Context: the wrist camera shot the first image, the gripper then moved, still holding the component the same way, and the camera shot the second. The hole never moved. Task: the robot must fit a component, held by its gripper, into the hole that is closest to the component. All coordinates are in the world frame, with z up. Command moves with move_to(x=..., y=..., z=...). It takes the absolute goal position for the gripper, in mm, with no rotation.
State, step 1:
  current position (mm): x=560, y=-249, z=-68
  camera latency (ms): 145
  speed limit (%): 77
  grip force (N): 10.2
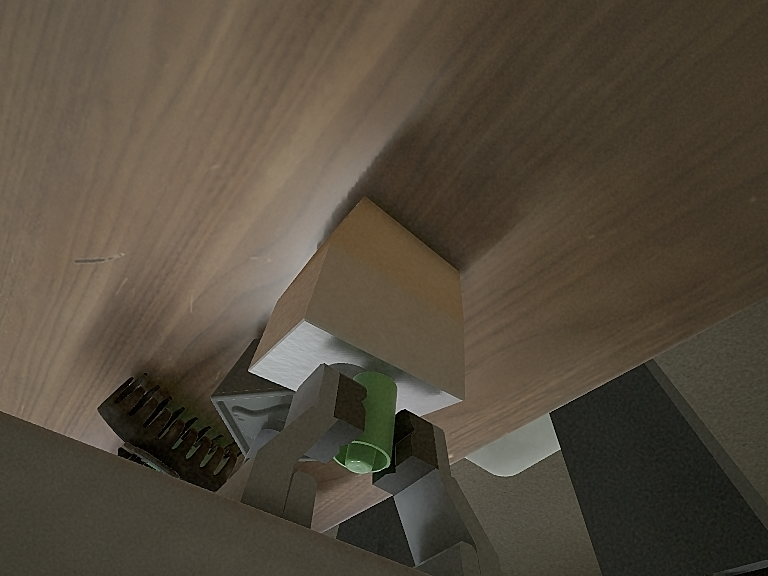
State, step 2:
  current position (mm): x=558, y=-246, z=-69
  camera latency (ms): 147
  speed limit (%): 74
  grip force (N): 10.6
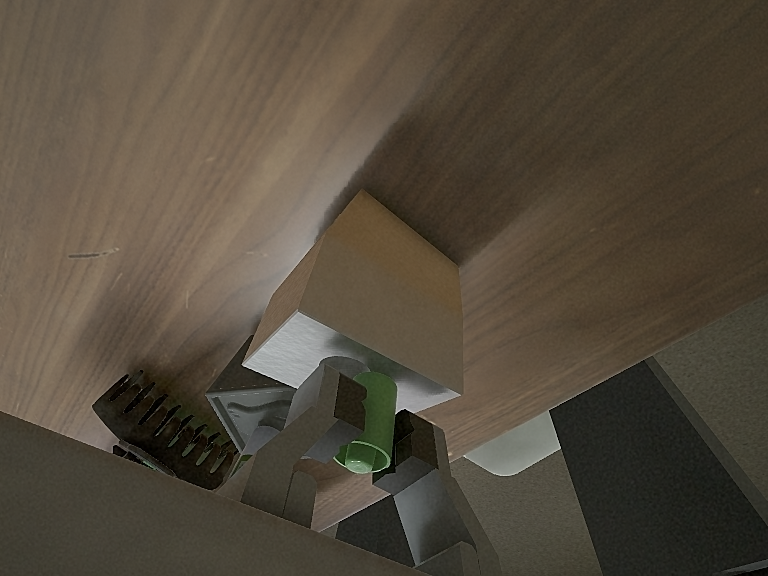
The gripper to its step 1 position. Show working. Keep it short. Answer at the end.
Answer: Now at x=558, y=-246, z=-69
Move by x=2, y=-3, z=1
x: 558 + 2 = 560
y: -246 - 3 = -249
z: -69 + 1 = -68
Answer: move_to(x=560, y=-249, z=-68)
